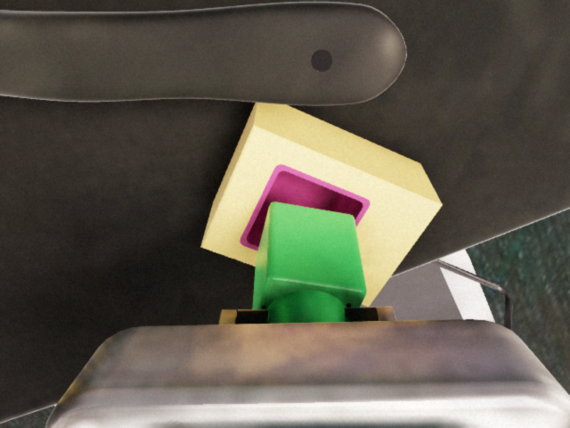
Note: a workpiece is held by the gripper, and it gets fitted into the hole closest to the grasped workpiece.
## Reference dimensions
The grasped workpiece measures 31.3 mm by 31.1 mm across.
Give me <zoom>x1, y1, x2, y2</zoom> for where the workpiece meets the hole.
<zoom>150, 100, 410, 360</zoom>
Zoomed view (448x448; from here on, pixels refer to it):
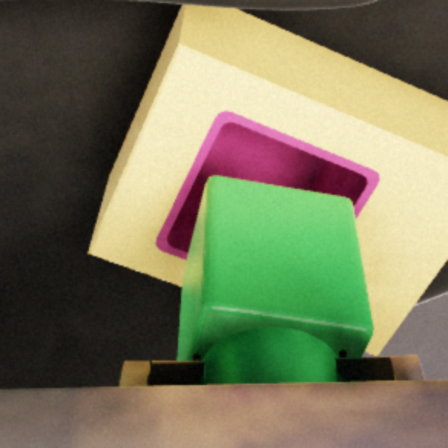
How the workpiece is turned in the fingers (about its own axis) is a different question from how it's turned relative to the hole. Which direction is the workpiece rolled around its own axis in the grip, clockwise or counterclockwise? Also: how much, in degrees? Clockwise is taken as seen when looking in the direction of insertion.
15° clockwise
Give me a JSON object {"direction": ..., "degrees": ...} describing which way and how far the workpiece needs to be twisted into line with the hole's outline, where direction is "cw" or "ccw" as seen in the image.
{"direction": "cw", "degrees": 12}
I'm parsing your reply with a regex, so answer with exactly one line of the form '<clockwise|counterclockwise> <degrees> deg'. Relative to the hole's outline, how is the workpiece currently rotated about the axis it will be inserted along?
counterclockwise 12 deg
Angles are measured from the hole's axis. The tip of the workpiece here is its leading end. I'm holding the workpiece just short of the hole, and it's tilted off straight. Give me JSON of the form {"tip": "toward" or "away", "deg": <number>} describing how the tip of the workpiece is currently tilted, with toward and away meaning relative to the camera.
{"tip": "toward", "deg": 9}
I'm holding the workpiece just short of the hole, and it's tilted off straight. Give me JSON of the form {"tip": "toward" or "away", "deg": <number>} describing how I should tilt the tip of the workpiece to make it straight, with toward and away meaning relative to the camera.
{"tip": "away", "deg": 9}
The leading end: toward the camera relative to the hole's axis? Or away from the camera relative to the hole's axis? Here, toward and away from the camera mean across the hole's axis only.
Away
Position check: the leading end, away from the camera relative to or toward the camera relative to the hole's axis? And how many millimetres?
2.9 mm away
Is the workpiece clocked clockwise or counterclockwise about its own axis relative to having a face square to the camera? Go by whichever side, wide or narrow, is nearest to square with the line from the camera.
Clockwise
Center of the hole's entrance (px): (264, 212)
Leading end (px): (264, 237)
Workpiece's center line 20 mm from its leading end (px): (267, 306)
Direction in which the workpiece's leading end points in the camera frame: [0.00, -0.65, 0.76]
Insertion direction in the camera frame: [0.01, -0.53, 0.85]
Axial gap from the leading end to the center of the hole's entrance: 5.8 mm
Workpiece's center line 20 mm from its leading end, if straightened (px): (266, 295)
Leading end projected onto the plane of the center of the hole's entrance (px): (263, 222)
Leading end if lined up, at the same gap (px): (265, 226)
